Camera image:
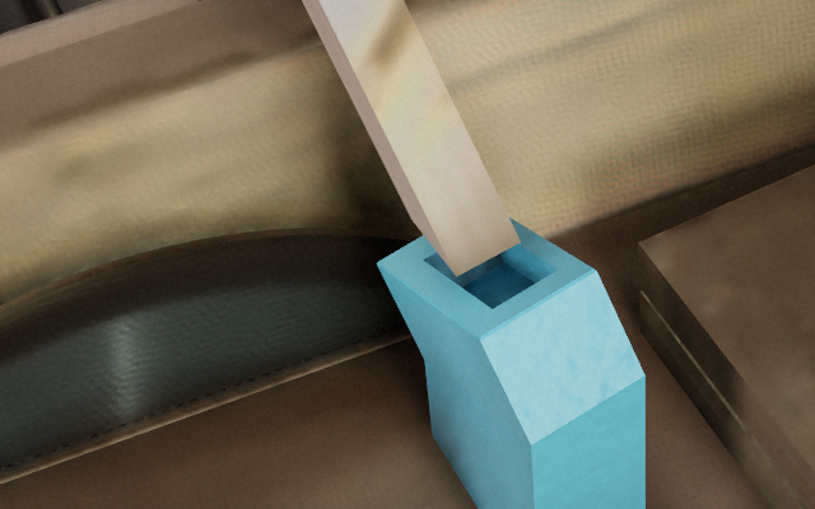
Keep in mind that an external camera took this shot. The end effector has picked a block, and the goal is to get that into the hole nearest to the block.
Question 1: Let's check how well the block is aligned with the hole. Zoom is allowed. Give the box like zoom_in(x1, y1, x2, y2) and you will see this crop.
zoom_in(250, 0, 670, 420)
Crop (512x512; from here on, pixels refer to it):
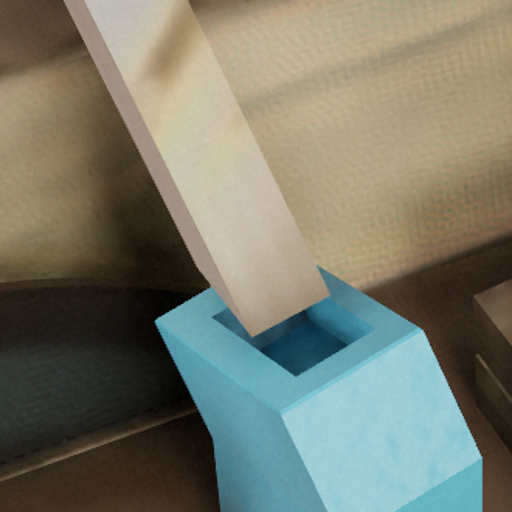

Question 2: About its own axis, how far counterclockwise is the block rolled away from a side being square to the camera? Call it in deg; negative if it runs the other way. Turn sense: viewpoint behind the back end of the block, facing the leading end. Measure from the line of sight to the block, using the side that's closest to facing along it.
5

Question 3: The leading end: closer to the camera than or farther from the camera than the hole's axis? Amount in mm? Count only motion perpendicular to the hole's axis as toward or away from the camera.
farther, 12.4 mm

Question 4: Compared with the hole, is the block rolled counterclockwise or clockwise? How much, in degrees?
clockwise, 7°

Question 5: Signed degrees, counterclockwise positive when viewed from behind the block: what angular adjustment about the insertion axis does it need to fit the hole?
+7

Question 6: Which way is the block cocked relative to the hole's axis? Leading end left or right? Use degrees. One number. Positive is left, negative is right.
-1

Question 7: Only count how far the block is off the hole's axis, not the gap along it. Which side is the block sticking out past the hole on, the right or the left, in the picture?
left

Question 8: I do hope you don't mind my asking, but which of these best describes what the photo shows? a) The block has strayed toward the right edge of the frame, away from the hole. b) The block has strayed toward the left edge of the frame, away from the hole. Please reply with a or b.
b
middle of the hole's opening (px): (291, 322)
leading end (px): (262, 281)
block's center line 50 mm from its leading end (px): (147, 49)
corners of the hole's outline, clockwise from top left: (211, 317), (287, 272), (376, 328), (295, 377)
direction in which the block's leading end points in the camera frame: [0.42, 0.83, 0.38]

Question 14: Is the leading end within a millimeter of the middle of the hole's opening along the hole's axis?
no
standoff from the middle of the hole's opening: 4.8 mm
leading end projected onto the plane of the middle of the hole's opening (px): (272, 302)
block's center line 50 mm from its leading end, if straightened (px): (149, 48)
